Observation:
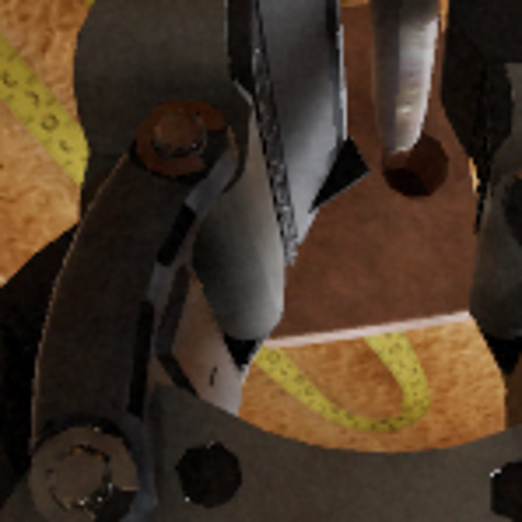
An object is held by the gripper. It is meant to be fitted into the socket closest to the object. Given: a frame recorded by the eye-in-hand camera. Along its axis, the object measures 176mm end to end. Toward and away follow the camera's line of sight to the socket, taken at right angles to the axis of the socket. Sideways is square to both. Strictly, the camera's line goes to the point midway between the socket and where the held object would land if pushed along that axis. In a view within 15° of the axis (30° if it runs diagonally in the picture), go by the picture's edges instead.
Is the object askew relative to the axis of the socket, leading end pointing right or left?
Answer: right
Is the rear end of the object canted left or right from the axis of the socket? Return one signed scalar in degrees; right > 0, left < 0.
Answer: -4.9
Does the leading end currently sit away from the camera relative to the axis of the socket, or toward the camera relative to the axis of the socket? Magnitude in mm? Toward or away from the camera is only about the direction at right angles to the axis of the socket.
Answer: away, 5.7 mm
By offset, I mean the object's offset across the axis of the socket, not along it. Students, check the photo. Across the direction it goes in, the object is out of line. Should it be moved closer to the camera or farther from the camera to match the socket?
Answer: Closer
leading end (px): (398, 131)
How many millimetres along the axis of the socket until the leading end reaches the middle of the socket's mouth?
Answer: Unclear at this size: probably 0 to 6 mm. A closer look would settle it.
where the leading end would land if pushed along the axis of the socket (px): (398, 132)
